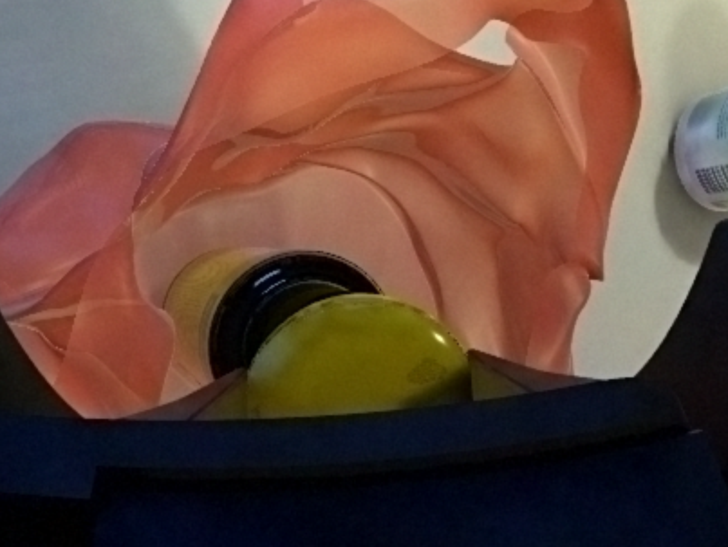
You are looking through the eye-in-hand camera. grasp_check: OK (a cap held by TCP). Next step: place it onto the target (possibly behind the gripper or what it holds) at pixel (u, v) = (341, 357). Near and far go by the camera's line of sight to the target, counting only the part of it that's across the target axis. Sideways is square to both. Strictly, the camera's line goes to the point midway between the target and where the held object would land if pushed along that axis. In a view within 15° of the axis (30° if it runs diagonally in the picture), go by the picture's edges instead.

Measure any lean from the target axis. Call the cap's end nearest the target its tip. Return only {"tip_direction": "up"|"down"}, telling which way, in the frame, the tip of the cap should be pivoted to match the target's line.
{"tip_direction": "down"}
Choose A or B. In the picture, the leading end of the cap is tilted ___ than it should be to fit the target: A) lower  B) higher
B
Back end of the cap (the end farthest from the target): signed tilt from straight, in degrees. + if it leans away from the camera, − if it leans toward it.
-18°
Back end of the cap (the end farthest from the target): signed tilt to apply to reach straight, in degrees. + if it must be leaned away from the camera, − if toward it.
18°
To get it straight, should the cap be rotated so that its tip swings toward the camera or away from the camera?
Toward the camera
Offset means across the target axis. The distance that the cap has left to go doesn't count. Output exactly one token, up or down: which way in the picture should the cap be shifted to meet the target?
up
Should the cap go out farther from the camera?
Yes
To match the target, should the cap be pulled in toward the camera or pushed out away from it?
Pushed out
